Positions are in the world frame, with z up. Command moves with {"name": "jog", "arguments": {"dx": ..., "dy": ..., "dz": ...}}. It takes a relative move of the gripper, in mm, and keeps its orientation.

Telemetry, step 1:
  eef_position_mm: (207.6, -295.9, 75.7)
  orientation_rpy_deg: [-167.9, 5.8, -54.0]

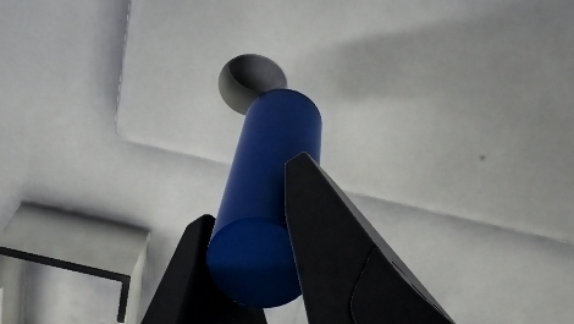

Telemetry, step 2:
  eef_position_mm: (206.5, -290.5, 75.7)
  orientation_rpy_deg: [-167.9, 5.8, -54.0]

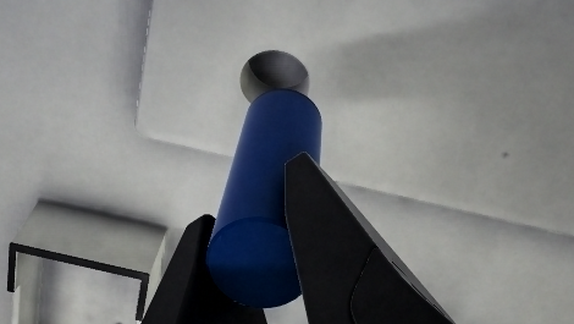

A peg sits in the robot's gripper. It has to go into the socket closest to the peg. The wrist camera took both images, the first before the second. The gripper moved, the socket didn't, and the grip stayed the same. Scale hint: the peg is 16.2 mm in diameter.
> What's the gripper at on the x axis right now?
206.5 mm
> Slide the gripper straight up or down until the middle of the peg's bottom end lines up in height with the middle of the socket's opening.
{"name": "jog", "arguments": {"dx": 0.0, "dy": 0.0, "dz": -23.6}}
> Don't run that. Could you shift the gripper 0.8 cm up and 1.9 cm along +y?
{"name": "jog", "arguments": {"dx": 0.0, "dy": 19.0, "dz": 8.0}}
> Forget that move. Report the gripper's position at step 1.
(207.6, -295.9, 75.7)
